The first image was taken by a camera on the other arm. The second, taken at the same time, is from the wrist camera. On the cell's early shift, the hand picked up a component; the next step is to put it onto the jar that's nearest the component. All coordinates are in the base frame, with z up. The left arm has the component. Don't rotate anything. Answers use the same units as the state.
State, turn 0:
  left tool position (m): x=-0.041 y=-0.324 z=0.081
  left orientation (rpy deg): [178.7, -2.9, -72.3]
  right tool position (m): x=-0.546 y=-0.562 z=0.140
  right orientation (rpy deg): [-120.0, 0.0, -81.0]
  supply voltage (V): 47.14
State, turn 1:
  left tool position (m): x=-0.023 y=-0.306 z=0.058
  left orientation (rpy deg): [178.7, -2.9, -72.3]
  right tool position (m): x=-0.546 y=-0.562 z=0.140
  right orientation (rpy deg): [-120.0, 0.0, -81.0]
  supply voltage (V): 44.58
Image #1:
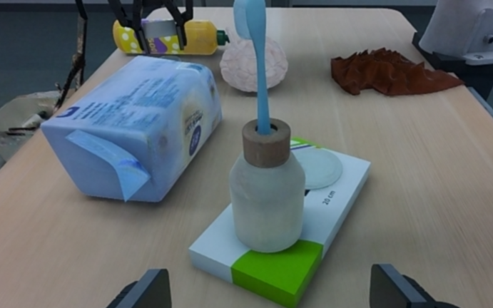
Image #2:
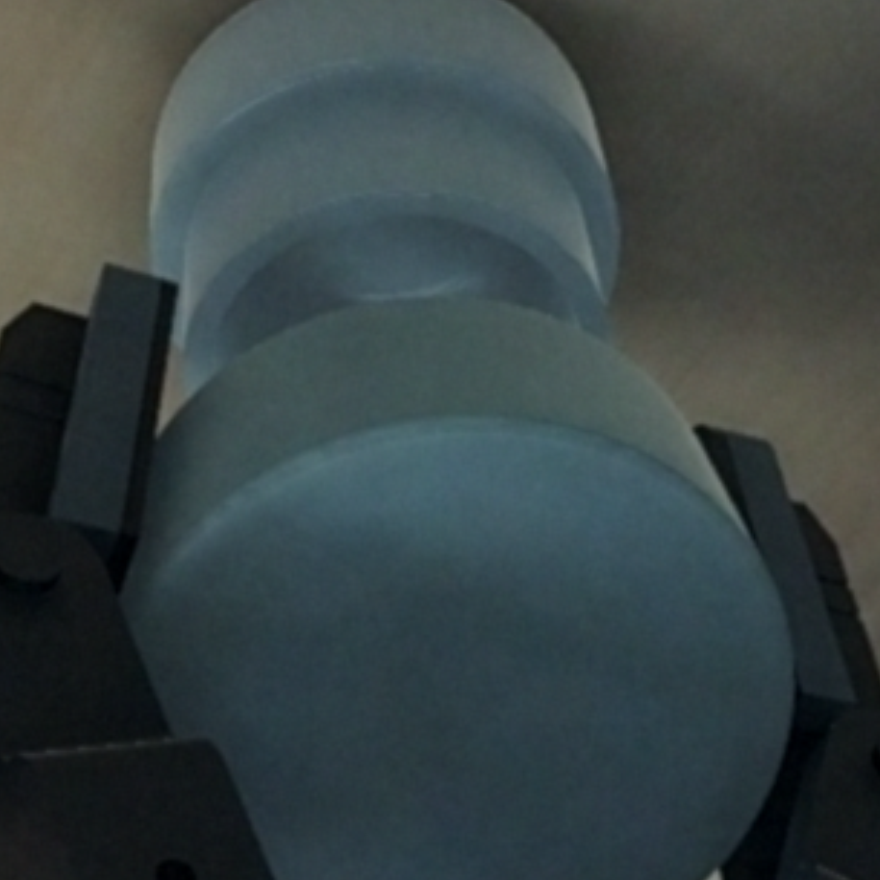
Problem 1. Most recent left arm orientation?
[178.7, -2.9, -72.3]
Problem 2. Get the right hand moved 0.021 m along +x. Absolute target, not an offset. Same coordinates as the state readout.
x=-0.525 y=-0.562 z=0.140
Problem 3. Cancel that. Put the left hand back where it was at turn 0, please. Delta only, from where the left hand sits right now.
x=-0.018 y=-0.018 z=0.023
